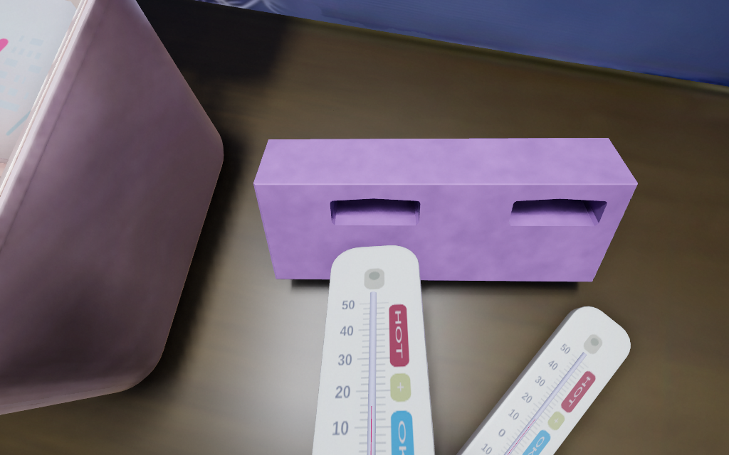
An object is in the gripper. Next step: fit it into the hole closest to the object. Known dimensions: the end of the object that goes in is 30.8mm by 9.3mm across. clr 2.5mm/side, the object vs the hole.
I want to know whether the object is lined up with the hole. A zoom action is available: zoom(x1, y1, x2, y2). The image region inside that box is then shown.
zoom(210, 105, 560, 455)
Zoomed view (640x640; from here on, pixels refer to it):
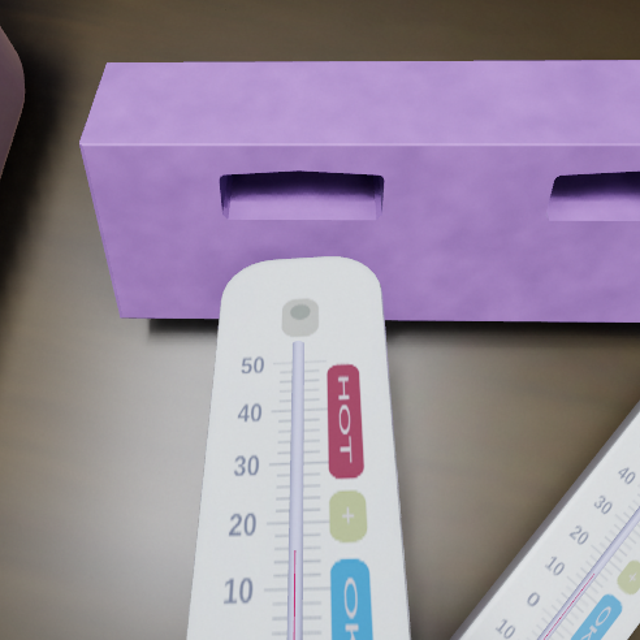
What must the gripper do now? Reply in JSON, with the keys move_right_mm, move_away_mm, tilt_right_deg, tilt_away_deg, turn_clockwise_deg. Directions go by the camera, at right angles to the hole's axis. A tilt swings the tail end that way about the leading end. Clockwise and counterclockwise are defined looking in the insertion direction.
{"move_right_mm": -0.6, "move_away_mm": -0.4, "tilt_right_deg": -1, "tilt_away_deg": 0, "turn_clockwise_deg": 5}
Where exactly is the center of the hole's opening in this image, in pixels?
[301, 195]
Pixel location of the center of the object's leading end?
[302, 270]
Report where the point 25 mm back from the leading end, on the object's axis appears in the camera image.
[302, 370]
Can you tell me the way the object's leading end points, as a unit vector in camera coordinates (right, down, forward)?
[0.02, -0.68, 0.73]
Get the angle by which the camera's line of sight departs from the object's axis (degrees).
46
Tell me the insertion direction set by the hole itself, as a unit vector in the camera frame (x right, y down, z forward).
[0.03, -0.68, 0.73]
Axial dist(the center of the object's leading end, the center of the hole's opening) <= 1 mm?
no
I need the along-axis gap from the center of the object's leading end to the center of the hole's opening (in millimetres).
23
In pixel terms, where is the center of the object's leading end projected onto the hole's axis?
[299, 269]
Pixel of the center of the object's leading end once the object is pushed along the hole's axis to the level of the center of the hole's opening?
[304, 197]
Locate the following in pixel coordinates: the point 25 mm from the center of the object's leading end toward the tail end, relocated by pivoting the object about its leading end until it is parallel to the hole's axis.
[300, 370]
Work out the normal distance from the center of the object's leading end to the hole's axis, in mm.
1
